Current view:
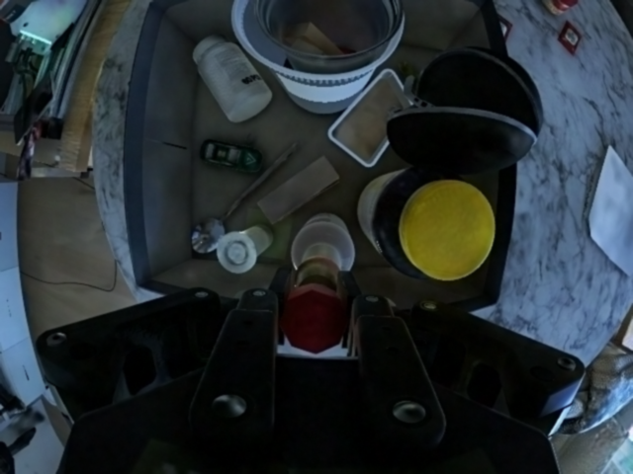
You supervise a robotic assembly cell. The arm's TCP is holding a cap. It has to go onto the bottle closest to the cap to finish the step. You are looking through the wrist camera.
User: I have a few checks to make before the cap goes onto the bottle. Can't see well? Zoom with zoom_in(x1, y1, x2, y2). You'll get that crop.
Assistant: zoom_in(250, 250, 350, 350)
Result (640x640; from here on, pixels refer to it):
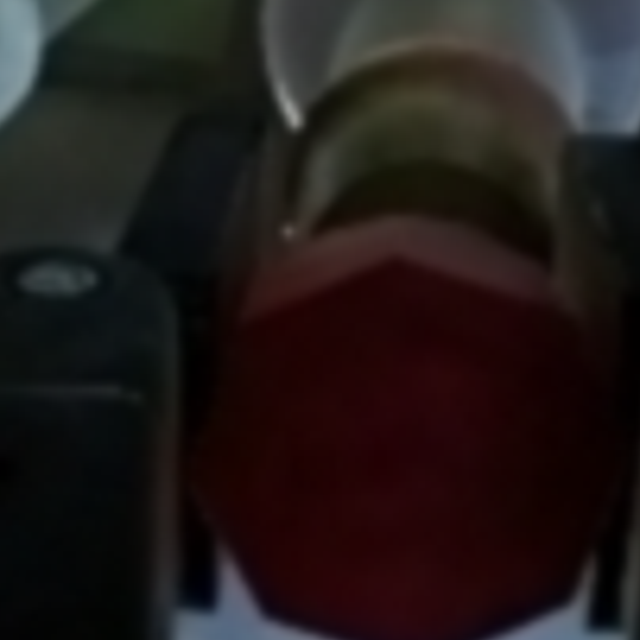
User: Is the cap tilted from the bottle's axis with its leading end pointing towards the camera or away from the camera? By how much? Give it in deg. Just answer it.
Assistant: 9 degrees away
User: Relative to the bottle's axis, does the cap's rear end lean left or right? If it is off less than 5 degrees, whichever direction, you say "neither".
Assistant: neither
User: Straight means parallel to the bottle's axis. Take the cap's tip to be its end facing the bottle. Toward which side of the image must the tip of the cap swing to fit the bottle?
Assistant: Right
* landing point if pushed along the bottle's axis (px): [425, 284]
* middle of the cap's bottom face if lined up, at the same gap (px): [408, 393]
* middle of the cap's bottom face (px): [407, 400]
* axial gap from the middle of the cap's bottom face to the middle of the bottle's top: 21 mm
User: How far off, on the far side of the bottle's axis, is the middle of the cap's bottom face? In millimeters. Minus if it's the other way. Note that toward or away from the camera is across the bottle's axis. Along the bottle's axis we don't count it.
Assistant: 0
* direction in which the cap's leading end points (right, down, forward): [-0.02, -0.01, 1.00]
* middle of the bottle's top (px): [426, 278]
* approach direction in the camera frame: [0.06, -0.16, 0.99]
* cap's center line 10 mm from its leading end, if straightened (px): [395, 470]
